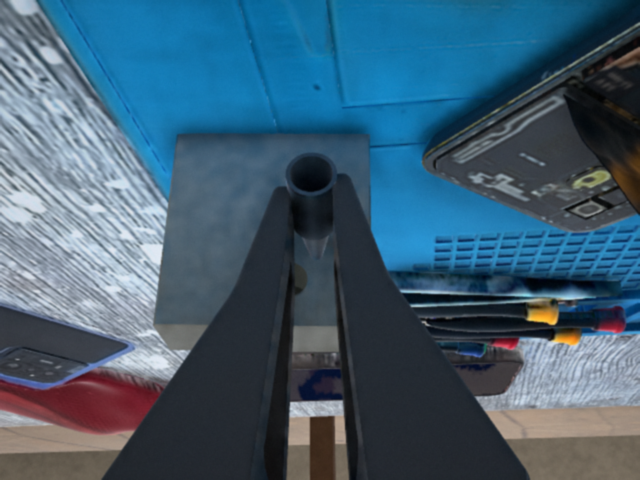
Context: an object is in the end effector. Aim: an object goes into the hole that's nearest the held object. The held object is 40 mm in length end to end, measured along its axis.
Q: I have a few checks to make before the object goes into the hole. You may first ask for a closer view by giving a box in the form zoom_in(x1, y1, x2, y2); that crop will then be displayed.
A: zoom_in(220, 190, 370, 340)
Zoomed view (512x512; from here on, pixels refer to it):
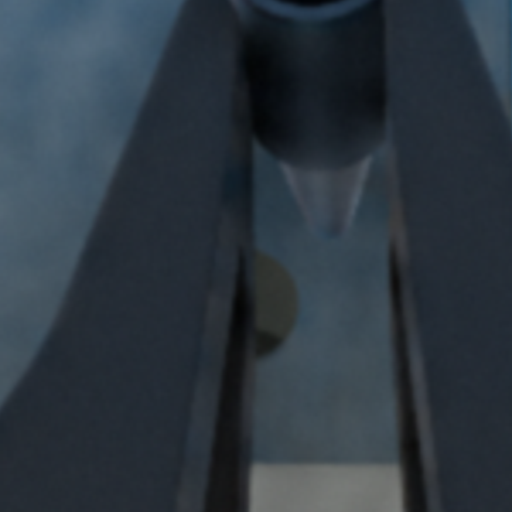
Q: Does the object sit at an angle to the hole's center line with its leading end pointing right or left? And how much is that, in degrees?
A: 0°
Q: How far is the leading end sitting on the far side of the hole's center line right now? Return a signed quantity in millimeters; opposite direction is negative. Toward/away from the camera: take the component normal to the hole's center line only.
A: 4
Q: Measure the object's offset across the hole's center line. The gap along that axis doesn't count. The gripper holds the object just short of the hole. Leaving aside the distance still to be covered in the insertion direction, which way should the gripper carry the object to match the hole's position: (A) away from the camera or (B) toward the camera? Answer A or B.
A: B
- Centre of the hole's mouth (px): (232, 304)
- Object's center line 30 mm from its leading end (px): (320, 25)
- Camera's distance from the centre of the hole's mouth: 18.0 cm
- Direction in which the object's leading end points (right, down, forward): [0.01, 0.43, 0.90]
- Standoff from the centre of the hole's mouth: 5 mm
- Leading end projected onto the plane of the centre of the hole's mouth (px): (331, 249)
